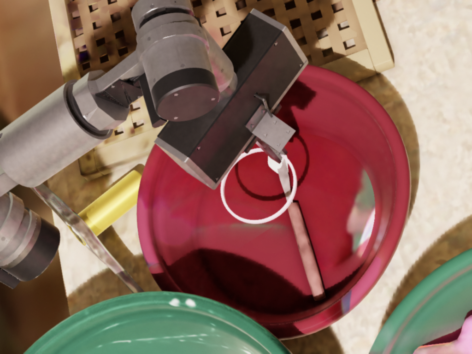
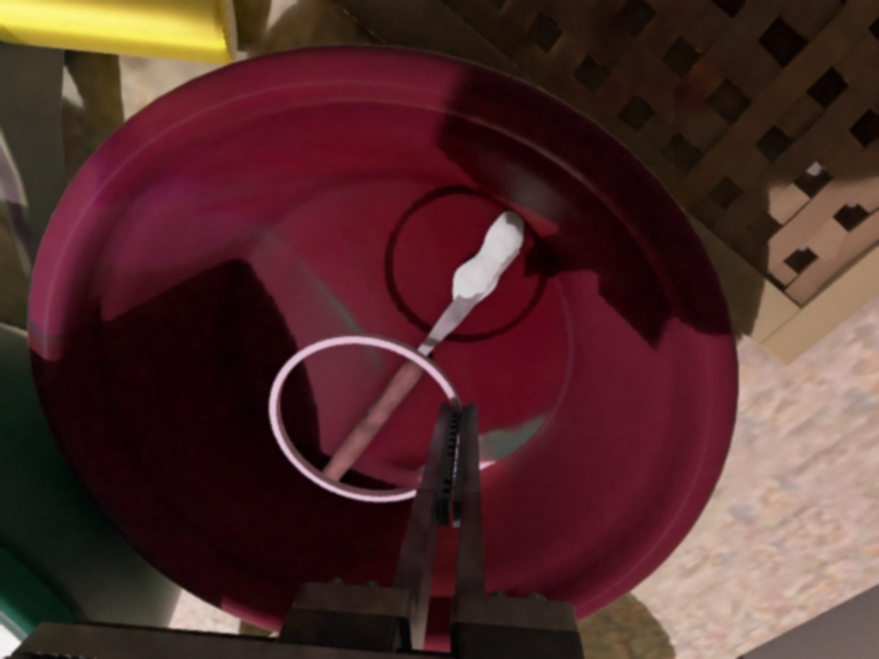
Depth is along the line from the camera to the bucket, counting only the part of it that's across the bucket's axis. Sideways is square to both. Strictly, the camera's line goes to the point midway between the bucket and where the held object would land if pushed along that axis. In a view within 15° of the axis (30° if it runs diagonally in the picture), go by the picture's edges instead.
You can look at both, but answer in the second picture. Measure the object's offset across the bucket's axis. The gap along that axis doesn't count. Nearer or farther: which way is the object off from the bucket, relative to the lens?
Nearer

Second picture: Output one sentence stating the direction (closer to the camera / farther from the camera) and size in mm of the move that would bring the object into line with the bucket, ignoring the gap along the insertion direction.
Move it 14.4 mm farther from the camera.

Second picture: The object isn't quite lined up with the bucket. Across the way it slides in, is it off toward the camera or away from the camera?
toward
